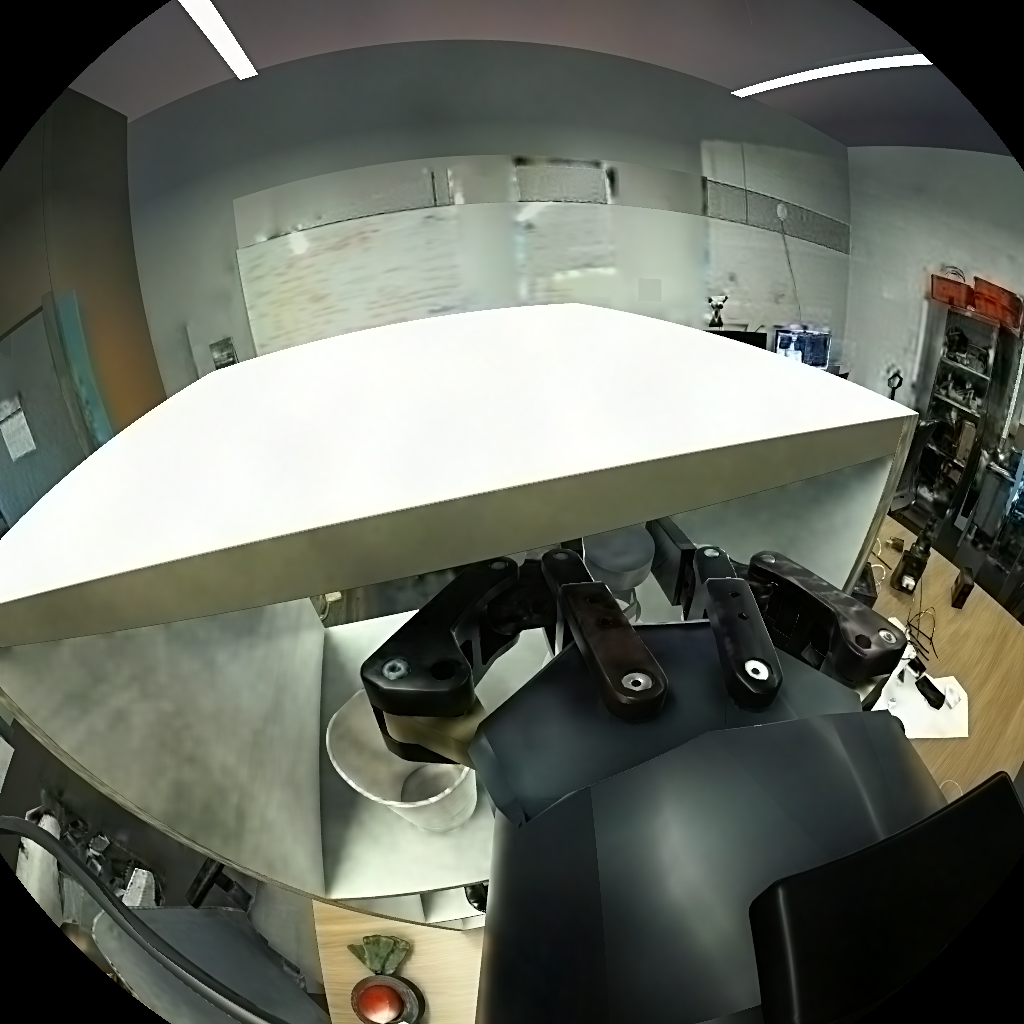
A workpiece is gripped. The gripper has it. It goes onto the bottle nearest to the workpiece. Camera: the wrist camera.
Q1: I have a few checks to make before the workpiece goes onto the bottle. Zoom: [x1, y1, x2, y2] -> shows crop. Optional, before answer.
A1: [530, 490, 680, 640]
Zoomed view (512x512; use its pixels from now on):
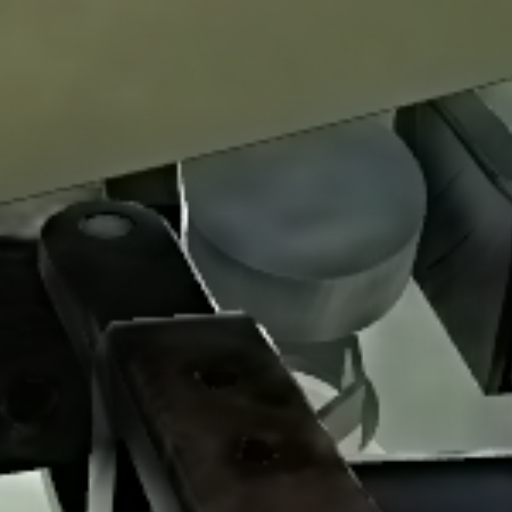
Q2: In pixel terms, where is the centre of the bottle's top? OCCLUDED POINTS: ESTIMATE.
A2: (280, 361)
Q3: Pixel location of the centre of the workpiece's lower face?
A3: (293, 247)
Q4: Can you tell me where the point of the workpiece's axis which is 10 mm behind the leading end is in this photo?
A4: (303, 187)
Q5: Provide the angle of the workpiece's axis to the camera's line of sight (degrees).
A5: 41
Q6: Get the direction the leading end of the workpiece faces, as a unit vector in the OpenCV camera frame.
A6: [0.07, 0.73, 0.68]
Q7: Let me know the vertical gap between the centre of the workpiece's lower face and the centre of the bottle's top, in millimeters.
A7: 22.4
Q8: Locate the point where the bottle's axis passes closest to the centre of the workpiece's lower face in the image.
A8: (293, 222)
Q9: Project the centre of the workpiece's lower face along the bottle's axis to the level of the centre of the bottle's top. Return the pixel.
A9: (279, 386)
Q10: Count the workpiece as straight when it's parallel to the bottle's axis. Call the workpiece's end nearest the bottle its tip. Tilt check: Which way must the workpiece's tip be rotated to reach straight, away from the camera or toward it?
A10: The tip must be rotated 10° toward the camera.
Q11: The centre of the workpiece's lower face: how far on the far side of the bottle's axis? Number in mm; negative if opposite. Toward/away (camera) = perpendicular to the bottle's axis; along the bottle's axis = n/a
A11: -4.5
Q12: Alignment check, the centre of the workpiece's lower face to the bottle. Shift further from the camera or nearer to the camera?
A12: Further
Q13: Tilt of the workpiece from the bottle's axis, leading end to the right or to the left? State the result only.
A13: Left
